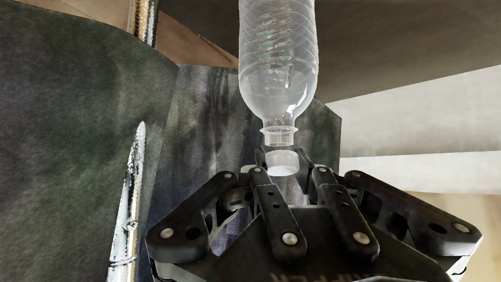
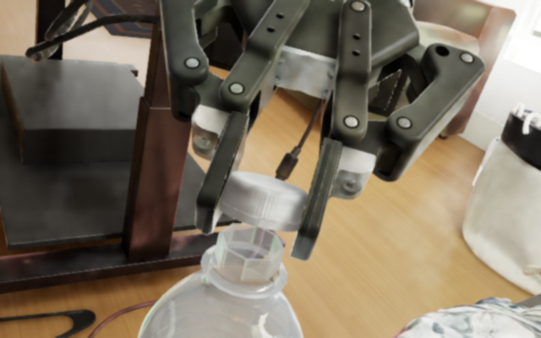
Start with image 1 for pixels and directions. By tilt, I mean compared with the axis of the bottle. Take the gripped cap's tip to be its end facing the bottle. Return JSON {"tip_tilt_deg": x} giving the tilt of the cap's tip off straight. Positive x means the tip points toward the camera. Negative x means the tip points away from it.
{"tip_tilt_deg": -17}
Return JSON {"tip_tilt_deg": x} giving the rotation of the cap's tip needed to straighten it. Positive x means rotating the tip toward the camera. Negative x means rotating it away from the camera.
{"tip_tilt_deg": 17}
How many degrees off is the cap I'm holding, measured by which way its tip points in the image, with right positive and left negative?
-3°
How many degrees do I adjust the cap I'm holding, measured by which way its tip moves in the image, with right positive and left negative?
3°
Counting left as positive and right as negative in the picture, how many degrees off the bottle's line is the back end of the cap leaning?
-3°
